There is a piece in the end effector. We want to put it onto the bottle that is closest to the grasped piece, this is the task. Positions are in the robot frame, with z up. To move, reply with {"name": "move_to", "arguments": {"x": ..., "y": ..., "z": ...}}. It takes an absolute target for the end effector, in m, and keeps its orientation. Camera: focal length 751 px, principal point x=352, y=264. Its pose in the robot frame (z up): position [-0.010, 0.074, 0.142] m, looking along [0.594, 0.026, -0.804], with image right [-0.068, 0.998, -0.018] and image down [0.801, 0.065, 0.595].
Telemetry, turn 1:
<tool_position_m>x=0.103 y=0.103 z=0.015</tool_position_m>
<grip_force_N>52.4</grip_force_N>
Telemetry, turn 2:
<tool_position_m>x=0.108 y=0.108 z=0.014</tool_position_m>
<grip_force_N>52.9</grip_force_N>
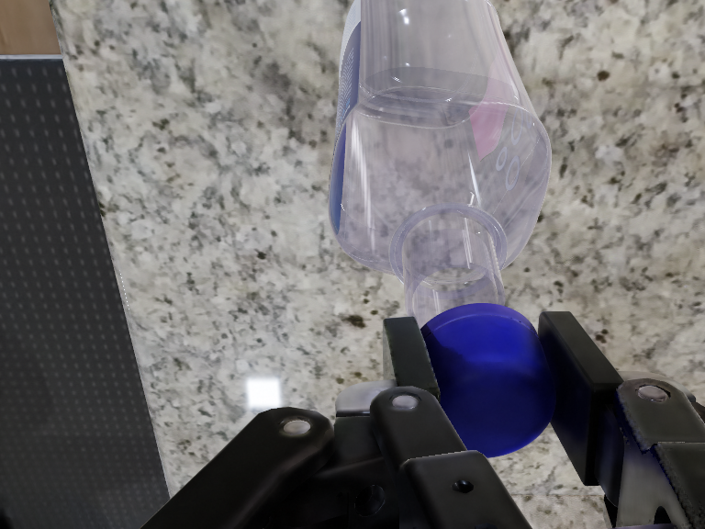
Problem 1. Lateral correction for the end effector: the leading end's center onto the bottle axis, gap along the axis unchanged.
{"name": "move_to", "arguments": {"x": 0.109, "y": 0.106, "z": 0.014}}
